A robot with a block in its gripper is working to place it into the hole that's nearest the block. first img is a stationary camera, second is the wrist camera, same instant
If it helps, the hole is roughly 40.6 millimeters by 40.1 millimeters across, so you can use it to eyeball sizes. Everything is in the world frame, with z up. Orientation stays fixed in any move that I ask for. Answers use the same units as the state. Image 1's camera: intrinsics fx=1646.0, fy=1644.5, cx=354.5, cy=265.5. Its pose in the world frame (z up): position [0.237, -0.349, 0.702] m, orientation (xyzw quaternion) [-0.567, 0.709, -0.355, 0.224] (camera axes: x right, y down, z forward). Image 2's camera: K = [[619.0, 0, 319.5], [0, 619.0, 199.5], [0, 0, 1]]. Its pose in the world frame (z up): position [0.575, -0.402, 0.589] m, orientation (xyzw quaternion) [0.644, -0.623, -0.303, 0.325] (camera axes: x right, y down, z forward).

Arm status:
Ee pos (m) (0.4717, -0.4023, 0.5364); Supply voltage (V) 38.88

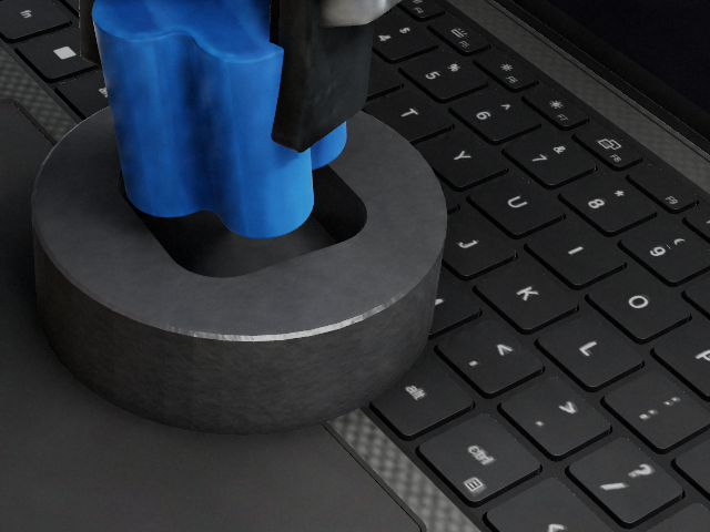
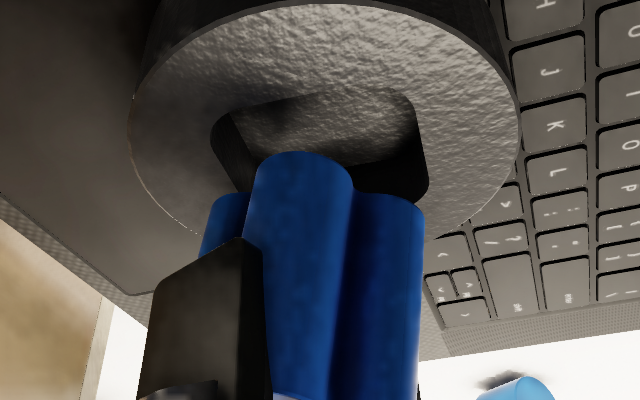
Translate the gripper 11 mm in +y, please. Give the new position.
(0.4717, -0.3913, 0.5364)
